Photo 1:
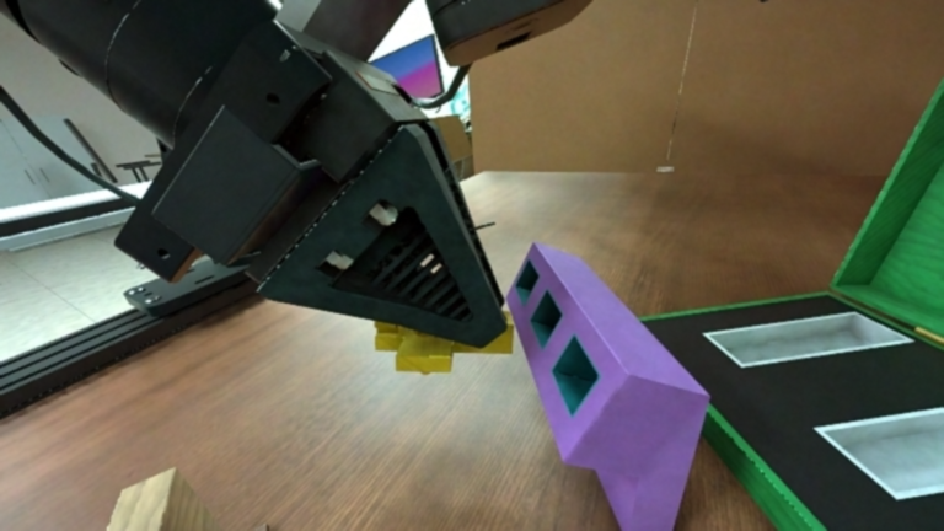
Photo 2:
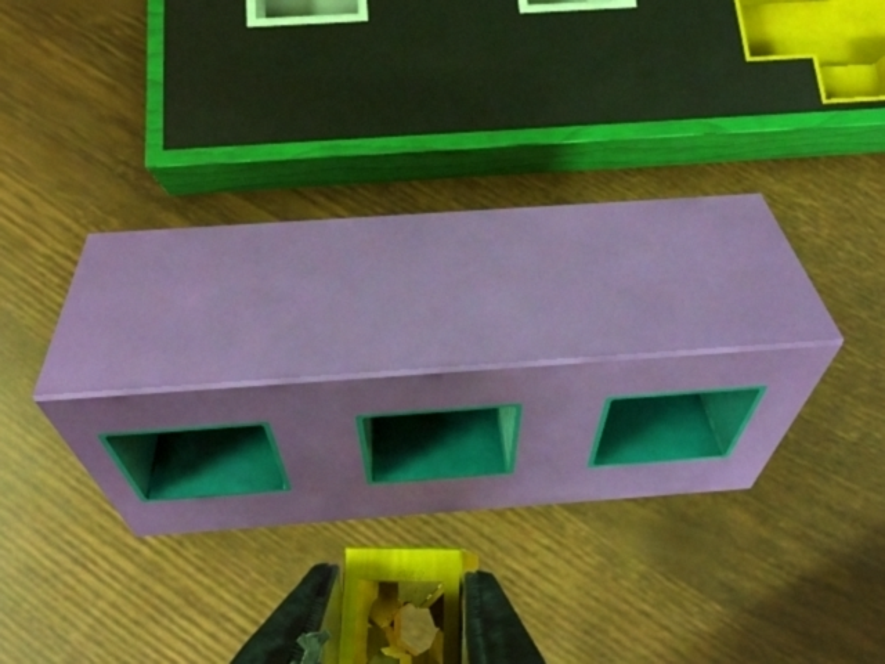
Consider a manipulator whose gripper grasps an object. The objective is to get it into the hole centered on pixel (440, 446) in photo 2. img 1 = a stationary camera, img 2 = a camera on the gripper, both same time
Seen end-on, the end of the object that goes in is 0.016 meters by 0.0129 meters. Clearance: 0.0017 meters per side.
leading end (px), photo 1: x=511, y=331
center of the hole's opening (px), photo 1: x=545, y=318
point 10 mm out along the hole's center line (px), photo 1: x=523, y=311
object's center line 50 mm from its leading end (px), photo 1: x=393, y=328
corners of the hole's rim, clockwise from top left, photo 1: x=547, y=289, x=562, y=315, x=542, y=348, x=530, y=320
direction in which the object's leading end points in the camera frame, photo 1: [1.00, 0.02, 0.00]
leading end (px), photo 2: x=414, y=550
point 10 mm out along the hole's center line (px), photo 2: x=446, y=515
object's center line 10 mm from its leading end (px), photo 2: x=411, y=627
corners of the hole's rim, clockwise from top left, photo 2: x=361, y=417, x=516, y=406, x=508, y=471, x=372, y=482
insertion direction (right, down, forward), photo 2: [-0.08, -0.76, 0.65]
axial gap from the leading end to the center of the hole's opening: 8 mm
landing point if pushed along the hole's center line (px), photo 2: x=411, y=496
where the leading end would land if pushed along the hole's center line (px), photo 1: x=528, y=336
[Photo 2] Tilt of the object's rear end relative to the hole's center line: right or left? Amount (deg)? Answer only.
left, 6 deg
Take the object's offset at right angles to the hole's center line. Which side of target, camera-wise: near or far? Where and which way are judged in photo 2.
Far.
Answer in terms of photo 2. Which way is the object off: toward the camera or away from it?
Away from the camera, 13 mm.
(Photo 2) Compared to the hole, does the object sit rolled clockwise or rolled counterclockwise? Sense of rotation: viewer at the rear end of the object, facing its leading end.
counterclockwise
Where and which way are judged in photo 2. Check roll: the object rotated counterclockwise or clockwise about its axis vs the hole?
counterclockwise
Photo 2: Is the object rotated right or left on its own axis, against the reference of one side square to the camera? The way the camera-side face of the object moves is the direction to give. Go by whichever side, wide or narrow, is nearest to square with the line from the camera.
left
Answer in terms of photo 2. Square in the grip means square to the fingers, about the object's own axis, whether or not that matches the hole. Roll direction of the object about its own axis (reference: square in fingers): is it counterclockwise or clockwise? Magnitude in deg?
counterclockwise, 12 deg
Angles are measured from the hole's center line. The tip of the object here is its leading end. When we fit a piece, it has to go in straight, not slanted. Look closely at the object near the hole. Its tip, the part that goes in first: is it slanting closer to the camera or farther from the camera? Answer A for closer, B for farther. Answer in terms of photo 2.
A
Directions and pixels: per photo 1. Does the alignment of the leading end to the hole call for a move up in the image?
yes
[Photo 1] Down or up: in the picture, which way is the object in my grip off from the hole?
down
